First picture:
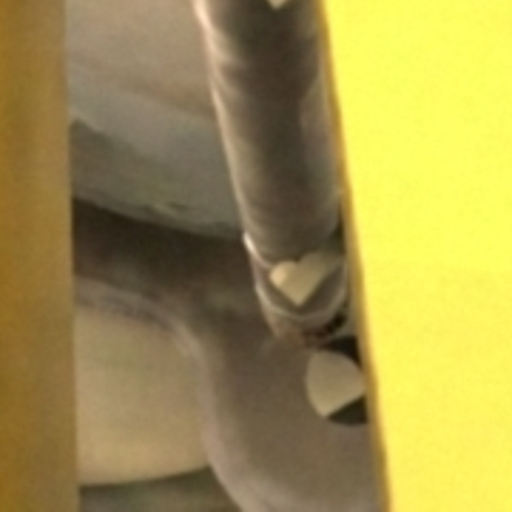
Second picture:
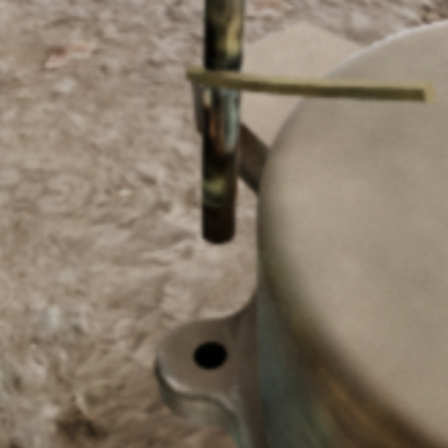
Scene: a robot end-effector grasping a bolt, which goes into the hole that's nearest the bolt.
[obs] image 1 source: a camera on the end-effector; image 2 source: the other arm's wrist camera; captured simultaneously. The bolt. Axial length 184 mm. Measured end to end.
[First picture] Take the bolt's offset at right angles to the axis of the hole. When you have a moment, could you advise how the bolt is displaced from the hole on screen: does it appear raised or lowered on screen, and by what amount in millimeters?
Raised, 2 mm
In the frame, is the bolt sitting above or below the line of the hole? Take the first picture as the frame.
Above
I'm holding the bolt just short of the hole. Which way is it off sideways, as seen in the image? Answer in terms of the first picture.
Left.
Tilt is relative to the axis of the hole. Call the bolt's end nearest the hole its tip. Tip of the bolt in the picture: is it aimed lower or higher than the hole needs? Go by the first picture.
lower
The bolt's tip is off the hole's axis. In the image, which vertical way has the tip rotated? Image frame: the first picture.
Down
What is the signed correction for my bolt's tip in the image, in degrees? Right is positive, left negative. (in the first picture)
-11°
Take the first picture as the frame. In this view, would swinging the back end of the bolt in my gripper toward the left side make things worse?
Yes
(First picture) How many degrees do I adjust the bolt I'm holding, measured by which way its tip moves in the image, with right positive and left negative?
-11°
